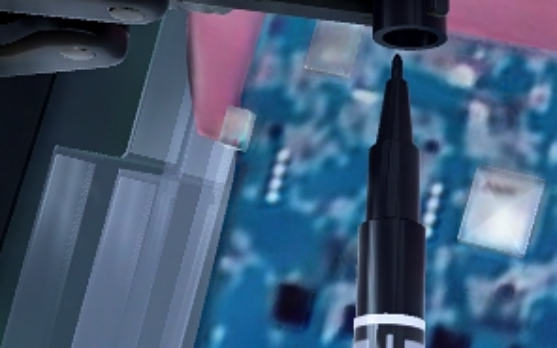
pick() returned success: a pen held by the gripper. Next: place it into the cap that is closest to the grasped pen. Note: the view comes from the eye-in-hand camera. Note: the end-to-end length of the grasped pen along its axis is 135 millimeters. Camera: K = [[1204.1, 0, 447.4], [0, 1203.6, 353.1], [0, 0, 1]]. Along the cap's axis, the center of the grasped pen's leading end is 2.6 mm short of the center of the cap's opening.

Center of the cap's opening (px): [409, 37]
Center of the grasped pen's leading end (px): [397, 54]
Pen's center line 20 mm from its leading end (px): [393, 185]
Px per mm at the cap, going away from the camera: 2.4
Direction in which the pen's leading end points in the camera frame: [0.02, -0.98, 0.19]
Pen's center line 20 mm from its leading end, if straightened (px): [394, 189]
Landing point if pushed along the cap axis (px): [398, 36]

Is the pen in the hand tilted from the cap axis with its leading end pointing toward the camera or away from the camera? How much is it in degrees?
Away, 6°

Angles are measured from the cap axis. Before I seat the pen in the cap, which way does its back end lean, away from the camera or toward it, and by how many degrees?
Toward the camera, by 6 degrees.
